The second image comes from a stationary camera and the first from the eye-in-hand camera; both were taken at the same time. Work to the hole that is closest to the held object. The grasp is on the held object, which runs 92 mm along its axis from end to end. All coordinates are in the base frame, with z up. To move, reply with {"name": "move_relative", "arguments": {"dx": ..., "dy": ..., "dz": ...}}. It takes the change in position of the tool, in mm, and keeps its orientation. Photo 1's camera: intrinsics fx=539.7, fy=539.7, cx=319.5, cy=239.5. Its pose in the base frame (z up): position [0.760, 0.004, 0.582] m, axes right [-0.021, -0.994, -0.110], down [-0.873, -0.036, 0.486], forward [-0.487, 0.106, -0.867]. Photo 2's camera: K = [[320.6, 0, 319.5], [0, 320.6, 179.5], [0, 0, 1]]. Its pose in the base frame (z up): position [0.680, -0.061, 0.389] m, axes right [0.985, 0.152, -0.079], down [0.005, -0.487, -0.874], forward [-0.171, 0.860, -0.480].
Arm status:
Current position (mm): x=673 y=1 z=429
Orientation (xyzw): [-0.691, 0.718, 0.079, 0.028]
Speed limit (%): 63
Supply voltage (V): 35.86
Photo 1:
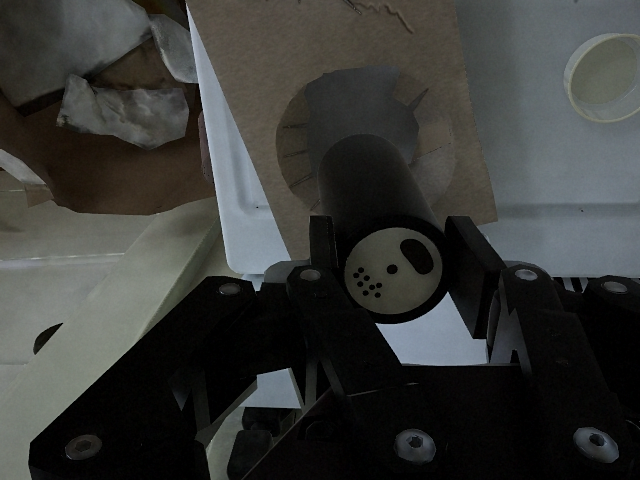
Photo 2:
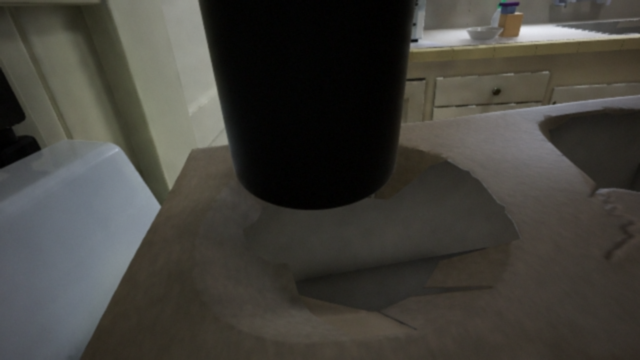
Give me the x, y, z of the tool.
x=673 y=1 z=429
